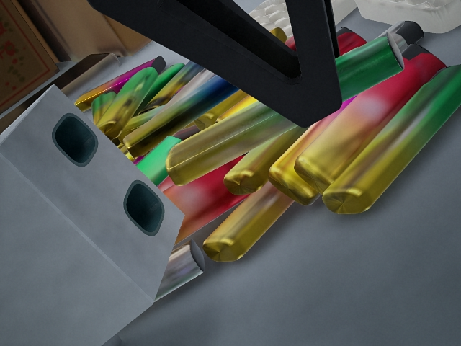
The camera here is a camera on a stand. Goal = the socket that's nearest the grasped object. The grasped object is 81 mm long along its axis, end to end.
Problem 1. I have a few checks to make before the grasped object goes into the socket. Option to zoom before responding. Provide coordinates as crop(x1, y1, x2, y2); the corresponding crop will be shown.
crop(80, 10, 320, 250)
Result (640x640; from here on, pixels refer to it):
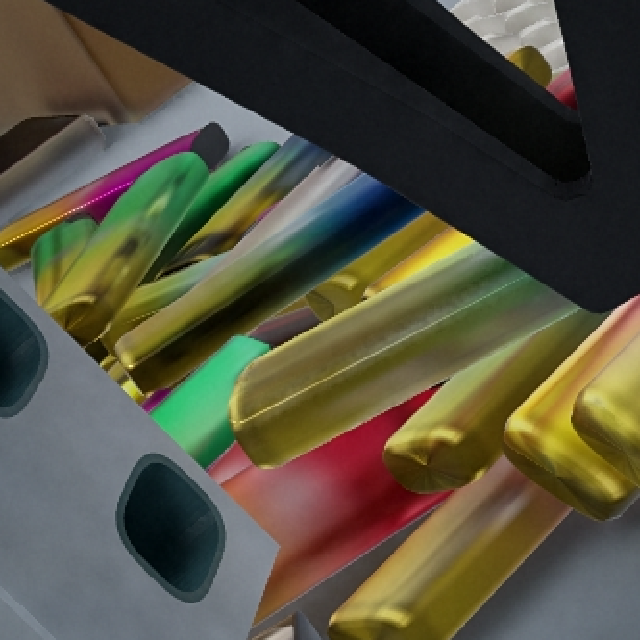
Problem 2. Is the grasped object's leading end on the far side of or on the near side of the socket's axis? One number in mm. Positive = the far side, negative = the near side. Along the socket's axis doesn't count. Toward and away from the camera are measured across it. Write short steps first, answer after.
Leading end at (250, 421), socket at (172, 526)
Gap along the axis ≈ 14.7 mm
Pushed straight in, it lands at (166, 492)
Its miss has a component of 17.2 px to the far side
Scale that way ≈ 3.4 px/mm
Offset = 17.2 / 3.4 = 5.1 mm
Answer: 5.1
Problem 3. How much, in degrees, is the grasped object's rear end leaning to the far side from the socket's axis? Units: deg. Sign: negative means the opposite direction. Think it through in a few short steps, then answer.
If it were straight, the grasped object would be seen about 68° from end-on
It's seen about 72° from end-on
Its rear end leans 72 - 68 = 4° to the far side, so its leading end points to the near side
Answer: 4
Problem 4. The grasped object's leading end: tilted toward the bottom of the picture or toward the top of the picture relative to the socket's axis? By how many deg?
12 deg up
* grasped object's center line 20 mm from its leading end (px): (390, 346)
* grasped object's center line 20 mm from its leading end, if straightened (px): (368, 320)
